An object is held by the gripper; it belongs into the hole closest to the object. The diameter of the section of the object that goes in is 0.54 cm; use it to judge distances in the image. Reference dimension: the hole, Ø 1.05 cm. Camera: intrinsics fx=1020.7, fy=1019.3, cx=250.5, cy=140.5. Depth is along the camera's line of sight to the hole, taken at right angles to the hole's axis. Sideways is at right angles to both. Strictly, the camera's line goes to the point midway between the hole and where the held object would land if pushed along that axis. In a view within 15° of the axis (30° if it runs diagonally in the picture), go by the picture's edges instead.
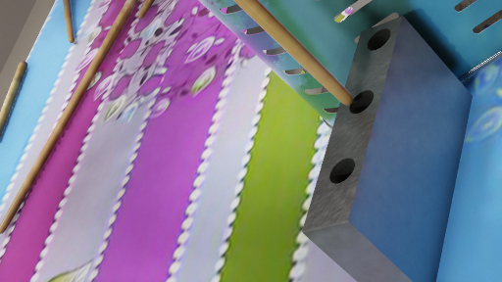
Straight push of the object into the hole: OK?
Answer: Not yet. Swing the object's top 3° to the near side, pivoting on its leading end. Shift the object 3 mm right. Then guide it straight in.
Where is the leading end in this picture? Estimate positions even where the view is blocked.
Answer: x=350, y=102
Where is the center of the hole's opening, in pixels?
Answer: x=361, y=101
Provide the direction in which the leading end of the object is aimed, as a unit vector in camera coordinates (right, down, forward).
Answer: [0.66, 0.60, 0.44]
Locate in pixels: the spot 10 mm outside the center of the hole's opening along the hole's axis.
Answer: x=344, y=84
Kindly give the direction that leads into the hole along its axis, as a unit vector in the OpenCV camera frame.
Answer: [0.64, 0.59, 0.49]
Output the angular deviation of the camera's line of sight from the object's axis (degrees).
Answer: 61
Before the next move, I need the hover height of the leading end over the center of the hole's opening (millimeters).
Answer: 2
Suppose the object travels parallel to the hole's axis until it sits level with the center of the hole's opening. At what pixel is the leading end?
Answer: x=354, y=106
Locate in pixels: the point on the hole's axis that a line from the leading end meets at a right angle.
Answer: x=357, y=98
